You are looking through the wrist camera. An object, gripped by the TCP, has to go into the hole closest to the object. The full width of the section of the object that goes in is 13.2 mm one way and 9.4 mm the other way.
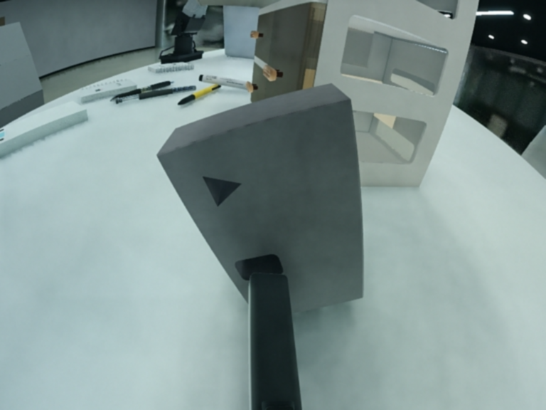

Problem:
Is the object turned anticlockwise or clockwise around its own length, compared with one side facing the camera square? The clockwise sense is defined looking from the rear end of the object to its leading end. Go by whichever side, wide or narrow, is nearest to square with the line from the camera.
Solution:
Clockwise

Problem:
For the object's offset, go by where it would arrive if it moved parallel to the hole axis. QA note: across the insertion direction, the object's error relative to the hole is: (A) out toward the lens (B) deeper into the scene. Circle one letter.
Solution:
B

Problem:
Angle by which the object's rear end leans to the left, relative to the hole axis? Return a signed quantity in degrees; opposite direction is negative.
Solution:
0

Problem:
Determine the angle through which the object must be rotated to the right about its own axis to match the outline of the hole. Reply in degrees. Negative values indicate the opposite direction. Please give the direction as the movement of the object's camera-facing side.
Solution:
-23

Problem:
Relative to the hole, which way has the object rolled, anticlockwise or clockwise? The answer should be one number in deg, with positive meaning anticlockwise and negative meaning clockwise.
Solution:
-23

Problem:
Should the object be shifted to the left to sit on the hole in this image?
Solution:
Yes

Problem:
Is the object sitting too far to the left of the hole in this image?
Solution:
No
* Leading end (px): [267, 278]
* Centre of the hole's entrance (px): [259, 268]
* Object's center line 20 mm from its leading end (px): [270, 329]
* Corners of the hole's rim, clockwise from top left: [231, 261], [276, 252], [285, 273], [244, 281]
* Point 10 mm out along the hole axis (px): [259, 291]
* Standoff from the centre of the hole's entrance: 3 mm
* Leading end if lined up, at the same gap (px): [259, 275]
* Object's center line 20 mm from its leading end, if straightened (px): [269, 329]
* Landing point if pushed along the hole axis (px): [267, 271]
